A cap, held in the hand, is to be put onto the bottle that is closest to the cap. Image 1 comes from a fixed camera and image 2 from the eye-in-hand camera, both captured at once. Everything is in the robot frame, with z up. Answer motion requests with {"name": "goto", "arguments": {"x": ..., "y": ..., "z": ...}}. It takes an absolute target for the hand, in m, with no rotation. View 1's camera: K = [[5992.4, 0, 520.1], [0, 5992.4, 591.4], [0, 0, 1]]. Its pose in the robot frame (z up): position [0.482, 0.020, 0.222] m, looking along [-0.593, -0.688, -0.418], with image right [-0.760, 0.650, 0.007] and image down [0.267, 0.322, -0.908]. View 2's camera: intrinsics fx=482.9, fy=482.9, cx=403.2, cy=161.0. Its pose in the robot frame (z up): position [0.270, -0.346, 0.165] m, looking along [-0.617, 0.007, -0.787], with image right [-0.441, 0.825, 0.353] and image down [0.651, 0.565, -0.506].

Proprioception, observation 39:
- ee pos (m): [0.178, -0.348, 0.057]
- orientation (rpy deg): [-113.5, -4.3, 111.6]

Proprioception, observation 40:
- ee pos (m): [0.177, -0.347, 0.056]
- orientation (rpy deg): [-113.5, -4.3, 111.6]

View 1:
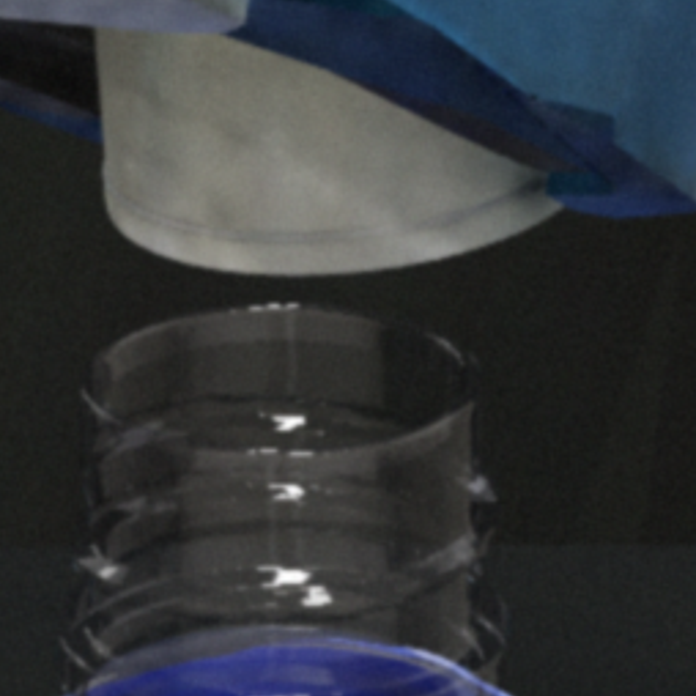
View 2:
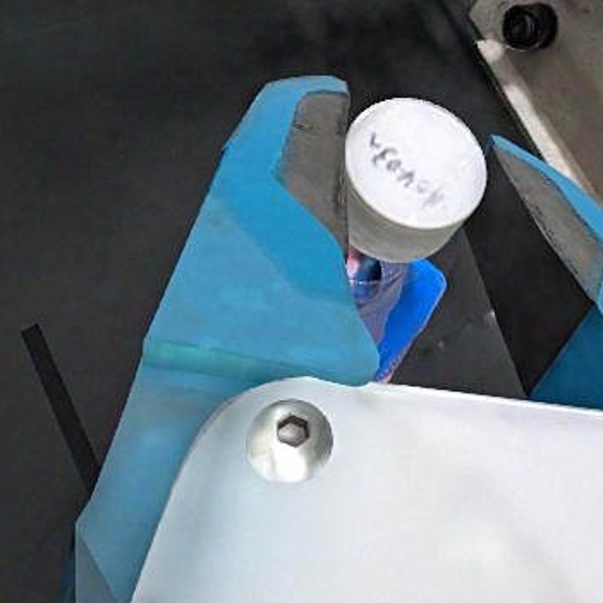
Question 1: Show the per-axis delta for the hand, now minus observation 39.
[-0.001, 0.001, -0.001]
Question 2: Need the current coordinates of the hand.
[0.177, -0.347, 0.056]
